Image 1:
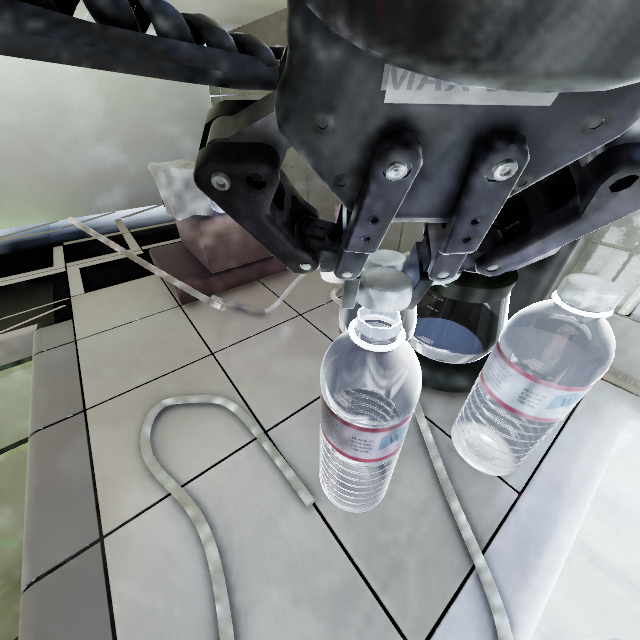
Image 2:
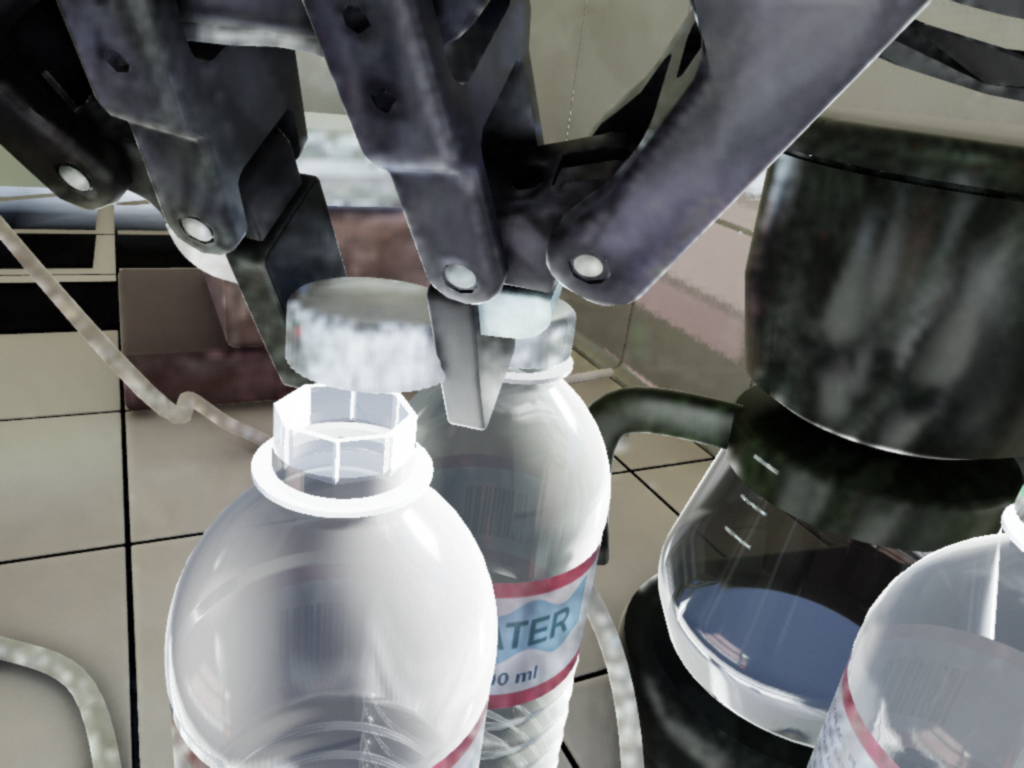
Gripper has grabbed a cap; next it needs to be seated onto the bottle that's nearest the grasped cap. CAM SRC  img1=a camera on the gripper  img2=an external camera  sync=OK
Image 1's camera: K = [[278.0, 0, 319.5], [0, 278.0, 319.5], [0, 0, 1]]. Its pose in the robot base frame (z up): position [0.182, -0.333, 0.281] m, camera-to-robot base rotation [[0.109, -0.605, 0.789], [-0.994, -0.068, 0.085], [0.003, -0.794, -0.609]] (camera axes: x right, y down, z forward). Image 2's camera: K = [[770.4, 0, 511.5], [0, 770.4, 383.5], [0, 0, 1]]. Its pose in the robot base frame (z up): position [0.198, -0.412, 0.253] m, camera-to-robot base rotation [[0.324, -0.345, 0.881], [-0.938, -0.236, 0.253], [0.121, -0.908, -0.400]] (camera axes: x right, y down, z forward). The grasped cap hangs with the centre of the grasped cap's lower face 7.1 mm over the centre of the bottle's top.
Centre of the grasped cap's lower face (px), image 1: (381, 297)
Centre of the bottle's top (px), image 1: (379, 315)
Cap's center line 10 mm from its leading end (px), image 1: (384, 280)
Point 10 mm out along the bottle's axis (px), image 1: (381, 299)
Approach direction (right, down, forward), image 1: [0.00, 0.79, 0.61]
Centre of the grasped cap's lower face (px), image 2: (372, 359)
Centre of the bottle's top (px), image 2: (346, 408)
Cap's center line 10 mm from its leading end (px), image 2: (375, 306)
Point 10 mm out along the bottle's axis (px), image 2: (348, 355)
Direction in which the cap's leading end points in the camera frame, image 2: [-0.13, 0.92, 0.38]
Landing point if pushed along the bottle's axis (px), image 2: (370, 395)
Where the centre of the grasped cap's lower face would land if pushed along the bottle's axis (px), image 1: (380, 307)

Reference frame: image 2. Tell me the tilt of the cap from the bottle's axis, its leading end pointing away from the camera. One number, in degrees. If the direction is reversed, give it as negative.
-1

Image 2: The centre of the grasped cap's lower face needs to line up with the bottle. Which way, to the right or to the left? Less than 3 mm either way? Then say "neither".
Left

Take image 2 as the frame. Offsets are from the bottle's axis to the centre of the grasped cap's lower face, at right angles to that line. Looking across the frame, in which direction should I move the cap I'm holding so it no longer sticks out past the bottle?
To the left.

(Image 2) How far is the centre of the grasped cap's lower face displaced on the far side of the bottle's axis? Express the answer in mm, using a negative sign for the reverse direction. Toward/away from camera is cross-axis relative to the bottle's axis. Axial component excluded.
+5.8

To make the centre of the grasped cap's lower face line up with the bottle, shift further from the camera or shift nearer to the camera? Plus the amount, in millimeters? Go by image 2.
5.8 mm nearer
